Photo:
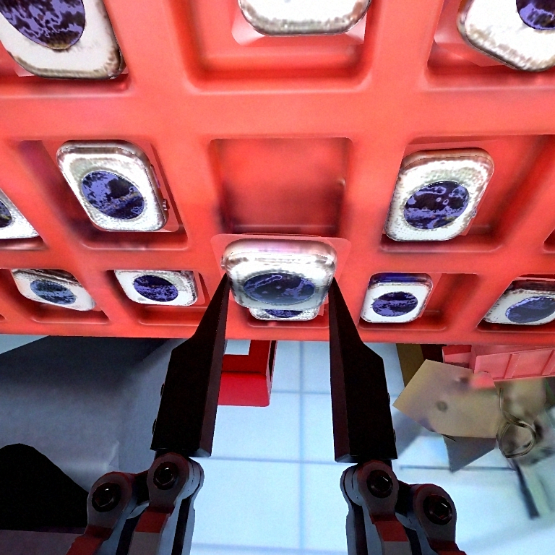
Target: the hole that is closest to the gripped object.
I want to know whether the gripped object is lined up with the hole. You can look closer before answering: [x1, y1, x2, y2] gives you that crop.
[140, 70, 460, 390]
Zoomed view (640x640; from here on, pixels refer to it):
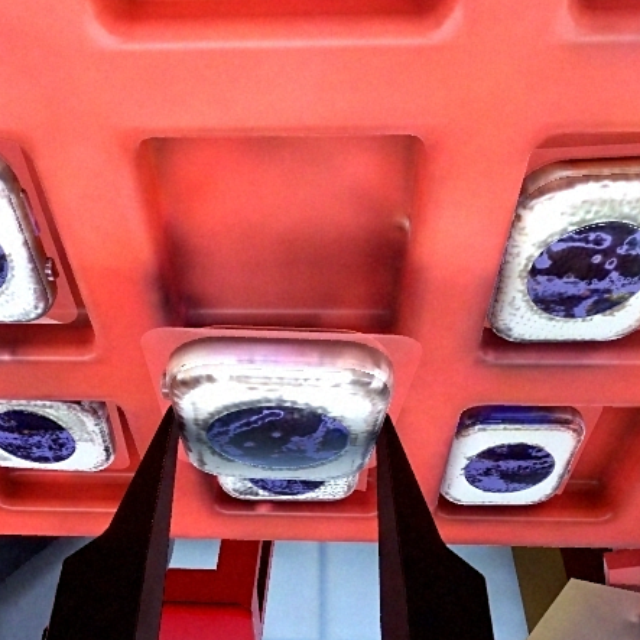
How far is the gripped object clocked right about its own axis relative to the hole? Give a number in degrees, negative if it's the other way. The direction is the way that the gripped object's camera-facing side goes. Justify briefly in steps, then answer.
Across its leading end, its midline runs from [177, 388] to [382, 395]
Matched to the hole, that would run from [178, 391] to [383, 392]
So it's rolled about 4° right
=> 4
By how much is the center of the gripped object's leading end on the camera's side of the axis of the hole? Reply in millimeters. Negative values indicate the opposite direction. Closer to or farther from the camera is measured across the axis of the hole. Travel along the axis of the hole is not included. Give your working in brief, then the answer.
Leading end at [279, 392], hole at [283, 264]
Gap along the axis ≈ 30.9 mm
Pushed straight in, it lands at [285, 286]
Its miss has a component of 21.7 px away from the camera
Scale that way ≈ 3.69 px/mm
Offset = 21.7 / 3.69 = 5.9 mm
=> -5.9
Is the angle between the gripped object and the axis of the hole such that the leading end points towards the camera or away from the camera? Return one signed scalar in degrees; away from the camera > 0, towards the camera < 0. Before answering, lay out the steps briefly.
Leading end at [279, 392]
10 mm back along its center line: [278, 439]
If it were straight, that would be at [277, 434]
The difference has a component of 6.5 px away from the camera
At about 3.33 px/mm, that's 6.5 / 3.33 = 2.0 mm
Its rear end leans asin(2.0 / 10) = 12° that way, so its leading end points towards the camera
=> -12
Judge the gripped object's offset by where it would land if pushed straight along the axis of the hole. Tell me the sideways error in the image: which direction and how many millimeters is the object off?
Right, 0.7 mm
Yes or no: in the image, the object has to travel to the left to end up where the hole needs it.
Yes
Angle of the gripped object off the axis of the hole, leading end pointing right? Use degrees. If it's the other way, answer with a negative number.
-1
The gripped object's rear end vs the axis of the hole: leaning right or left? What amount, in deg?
1° right
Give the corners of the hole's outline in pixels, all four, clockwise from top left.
[116, 136], [442, 128], [406, 359], [171, 359]
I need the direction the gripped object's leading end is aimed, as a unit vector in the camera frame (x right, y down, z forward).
[0.03, -0.88, 0.47]
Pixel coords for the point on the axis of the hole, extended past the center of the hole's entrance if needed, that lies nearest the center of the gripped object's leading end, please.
[277, 370]
